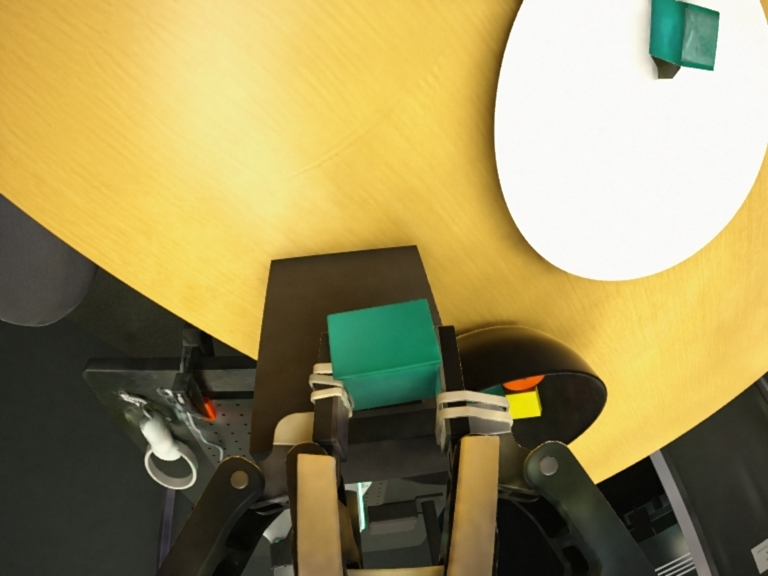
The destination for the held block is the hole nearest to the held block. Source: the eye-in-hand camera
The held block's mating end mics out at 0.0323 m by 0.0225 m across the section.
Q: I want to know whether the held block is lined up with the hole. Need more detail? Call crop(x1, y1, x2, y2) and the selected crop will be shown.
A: crop(310, 220, 530, 440)
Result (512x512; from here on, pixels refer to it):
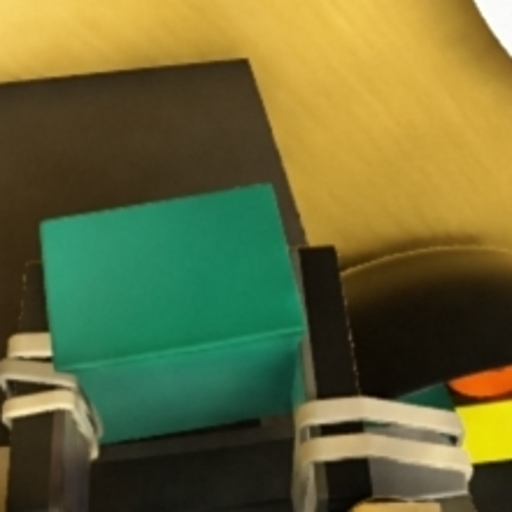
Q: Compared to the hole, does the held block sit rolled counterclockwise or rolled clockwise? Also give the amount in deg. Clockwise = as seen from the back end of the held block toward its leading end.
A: 0°
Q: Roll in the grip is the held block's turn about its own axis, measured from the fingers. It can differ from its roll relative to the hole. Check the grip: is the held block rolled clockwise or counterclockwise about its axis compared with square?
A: Counterclockwise
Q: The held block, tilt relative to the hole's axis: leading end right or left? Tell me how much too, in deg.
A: Right, 3°
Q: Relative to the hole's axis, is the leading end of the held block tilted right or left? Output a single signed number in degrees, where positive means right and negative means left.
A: 3
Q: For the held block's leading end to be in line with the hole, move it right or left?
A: Left
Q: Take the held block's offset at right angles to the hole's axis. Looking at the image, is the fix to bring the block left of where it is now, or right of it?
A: The fix is to bring it left.
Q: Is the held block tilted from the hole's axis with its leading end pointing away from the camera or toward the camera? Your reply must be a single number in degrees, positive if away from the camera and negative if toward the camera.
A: 15
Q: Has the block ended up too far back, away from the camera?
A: No
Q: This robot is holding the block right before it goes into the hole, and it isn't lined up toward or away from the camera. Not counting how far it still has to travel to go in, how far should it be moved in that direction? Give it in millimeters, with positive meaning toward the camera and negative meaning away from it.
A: -2.0 mm
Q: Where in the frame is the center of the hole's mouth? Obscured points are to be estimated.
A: (170, 379)
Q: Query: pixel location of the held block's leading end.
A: (183, 365)
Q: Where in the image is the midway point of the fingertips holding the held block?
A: (182, 289)
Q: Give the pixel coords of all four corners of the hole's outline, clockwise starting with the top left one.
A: (69, 336), (253, 315), (279, 424), (77, 448)
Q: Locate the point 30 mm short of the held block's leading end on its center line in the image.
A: (168, 286)
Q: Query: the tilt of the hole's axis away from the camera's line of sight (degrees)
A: 34°
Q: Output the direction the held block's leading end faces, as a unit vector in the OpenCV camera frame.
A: [0.08, 0.55, 0.83]
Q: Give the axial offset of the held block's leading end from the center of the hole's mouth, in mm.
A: 6.9 mm
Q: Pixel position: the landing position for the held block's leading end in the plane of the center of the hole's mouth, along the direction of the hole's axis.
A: (184, 388)
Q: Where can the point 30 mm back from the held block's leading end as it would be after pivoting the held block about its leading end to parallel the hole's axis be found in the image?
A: (179, 239)
